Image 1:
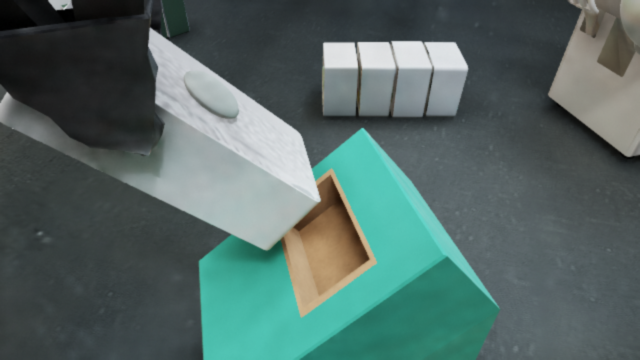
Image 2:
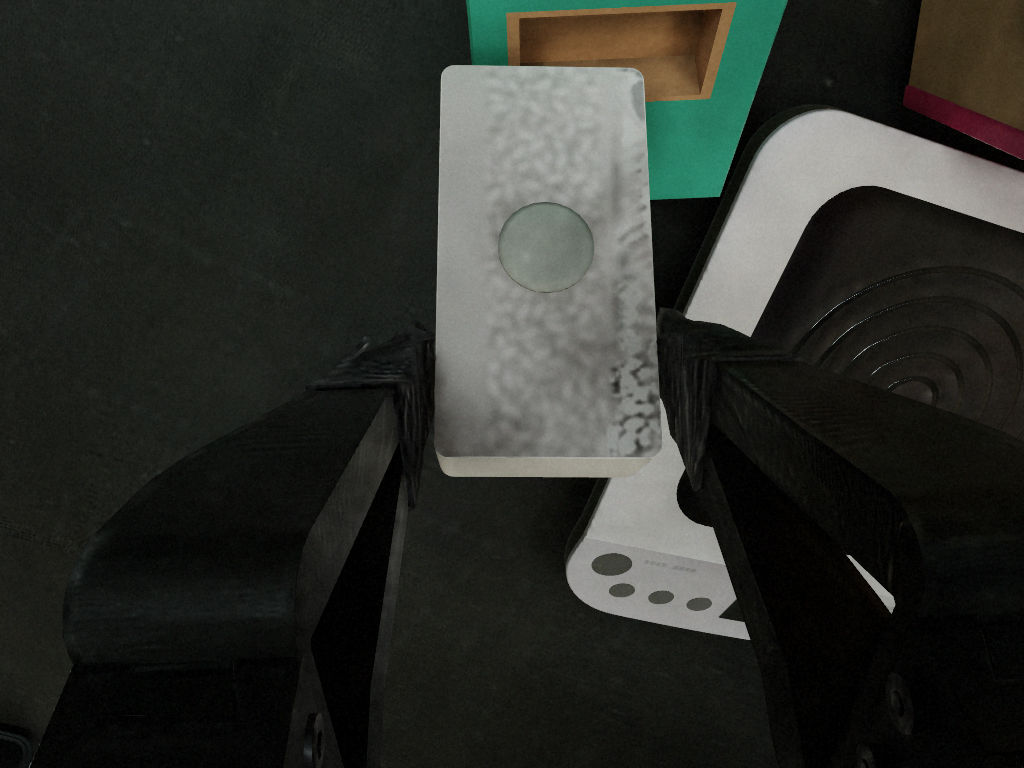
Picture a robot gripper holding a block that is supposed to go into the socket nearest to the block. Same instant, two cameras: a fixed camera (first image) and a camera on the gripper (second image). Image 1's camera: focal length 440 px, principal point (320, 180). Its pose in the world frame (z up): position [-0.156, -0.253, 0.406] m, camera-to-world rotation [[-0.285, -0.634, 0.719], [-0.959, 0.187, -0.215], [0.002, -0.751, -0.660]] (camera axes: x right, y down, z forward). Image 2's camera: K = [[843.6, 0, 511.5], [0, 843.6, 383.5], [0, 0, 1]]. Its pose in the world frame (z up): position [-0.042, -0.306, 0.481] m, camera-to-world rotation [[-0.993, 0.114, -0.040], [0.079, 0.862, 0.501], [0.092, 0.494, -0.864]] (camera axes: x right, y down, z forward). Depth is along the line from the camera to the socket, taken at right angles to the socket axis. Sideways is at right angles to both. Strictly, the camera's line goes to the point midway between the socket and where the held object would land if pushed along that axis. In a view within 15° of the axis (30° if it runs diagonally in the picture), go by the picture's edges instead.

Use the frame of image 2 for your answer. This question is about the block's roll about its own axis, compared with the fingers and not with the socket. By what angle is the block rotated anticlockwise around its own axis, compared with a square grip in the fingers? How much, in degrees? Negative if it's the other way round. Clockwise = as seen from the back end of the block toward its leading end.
-1

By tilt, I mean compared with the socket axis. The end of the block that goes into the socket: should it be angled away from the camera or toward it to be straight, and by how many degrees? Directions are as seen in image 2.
Away from the camera, 8°

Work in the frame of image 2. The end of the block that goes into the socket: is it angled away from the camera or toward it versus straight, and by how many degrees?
Toward the camera, 8°

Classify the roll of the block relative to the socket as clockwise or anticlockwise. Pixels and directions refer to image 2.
Clockwise

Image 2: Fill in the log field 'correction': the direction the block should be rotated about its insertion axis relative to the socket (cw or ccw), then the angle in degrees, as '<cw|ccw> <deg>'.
ccw 3
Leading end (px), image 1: (287, 189)
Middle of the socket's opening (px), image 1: (318, 235)
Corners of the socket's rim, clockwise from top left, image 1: (278, 216), (330, 174), (369, 259), (302, 308)
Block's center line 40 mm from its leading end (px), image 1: (168, 117)
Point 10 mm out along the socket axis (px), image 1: (296, 218)
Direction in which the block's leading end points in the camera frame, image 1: [0.71, 0.46, 0.52]
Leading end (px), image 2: (539, 99)
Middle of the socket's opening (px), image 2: (615, 58)
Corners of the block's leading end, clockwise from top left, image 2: (443, 63), (642, 67), (623, 131), (447, 128)
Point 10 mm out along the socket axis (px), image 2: (619, 99)
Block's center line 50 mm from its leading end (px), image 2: (541, 353)
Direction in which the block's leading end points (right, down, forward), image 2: [0.00, -0.97, 0.25]
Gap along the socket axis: 8.6 mm
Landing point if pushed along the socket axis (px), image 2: (537, 64)
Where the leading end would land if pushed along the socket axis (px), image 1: (304, 203)

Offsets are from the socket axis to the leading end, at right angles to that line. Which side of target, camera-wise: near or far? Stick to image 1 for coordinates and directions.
Far.

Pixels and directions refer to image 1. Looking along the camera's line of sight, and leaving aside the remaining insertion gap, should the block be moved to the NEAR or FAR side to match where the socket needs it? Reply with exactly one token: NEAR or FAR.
NEAR
